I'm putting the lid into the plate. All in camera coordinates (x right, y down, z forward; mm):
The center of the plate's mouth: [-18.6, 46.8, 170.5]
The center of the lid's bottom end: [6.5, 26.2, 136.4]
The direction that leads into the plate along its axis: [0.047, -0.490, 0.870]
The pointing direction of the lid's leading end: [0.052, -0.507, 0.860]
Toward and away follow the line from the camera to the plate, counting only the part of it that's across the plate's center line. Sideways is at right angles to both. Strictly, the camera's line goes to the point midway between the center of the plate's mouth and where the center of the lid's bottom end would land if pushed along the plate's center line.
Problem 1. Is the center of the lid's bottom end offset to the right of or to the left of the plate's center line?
right
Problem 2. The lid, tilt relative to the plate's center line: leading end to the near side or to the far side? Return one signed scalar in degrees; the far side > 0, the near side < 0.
-1
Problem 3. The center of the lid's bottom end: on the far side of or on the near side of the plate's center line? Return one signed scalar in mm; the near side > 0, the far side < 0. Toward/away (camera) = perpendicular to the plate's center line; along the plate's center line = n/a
+37
